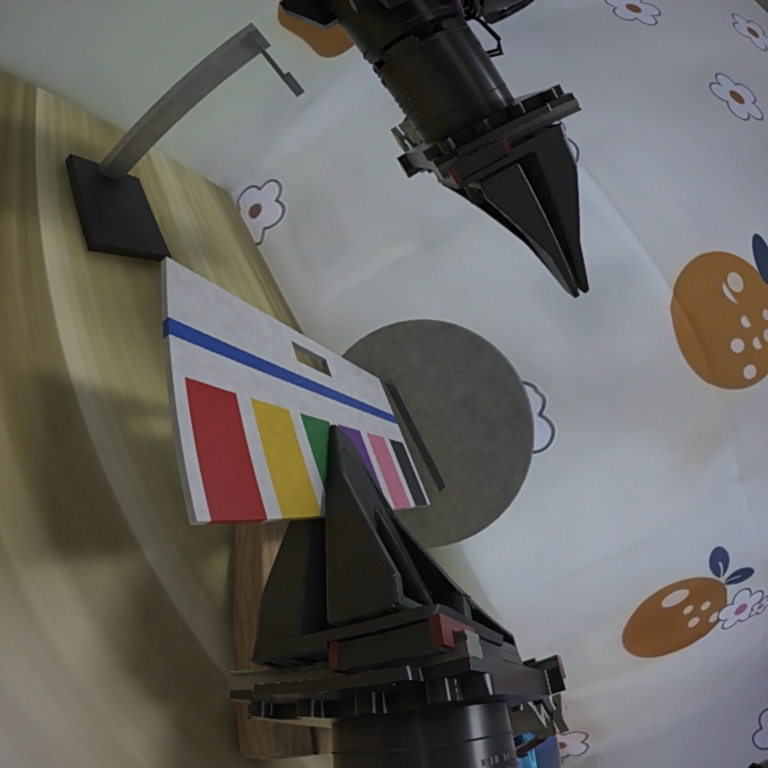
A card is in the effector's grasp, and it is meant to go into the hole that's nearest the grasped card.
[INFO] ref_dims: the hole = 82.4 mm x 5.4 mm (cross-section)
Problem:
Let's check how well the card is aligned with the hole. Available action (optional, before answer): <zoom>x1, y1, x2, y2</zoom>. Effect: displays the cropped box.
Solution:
<zoom>90, 270, 530, 710</zoom>
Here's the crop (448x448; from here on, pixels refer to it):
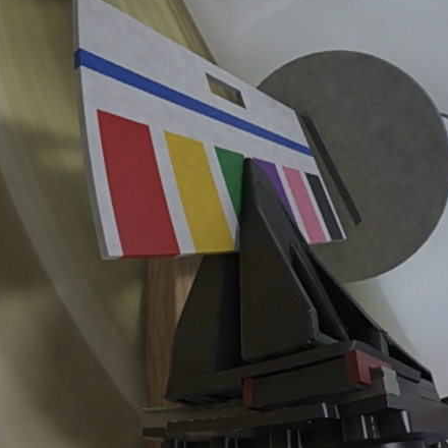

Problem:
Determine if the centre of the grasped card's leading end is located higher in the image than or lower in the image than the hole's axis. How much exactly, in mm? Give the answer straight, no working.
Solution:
lower, 2.2 mm

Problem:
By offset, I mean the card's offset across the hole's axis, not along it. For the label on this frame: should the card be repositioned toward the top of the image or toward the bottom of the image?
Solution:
Top

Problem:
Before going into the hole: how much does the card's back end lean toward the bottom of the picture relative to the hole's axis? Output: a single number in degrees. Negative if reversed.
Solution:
-8

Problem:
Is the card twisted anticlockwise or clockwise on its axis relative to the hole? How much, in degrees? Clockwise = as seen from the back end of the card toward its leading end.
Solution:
clockwise, 1°

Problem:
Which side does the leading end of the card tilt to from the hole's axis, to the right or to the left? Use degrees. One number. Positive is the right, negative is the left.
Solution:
6

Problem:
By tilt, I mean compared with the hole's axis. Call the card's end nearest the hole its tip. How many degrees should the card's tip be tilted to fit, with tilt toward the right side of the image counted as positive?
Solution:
-6°
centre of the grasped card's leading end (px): x=316, y=172
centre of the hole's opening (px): x=331, y=167
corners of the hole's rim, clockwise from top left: x=299, y=113, x=306, y=109, x=363, y=222, x=356, y=226
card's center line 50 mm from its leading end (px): x=274, y=160
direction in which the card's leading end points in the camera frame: [0.42, 0.24, 0.88]
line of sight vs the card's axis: 23°
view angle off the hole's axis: 15°

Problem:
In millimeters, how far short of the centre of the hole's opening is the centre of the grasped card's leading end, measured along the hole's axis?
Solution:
Can't tell exactly from this far: roughly 23 to 50 mm. A closer look would help.
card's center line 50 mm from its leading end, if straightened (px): x=283, y=176
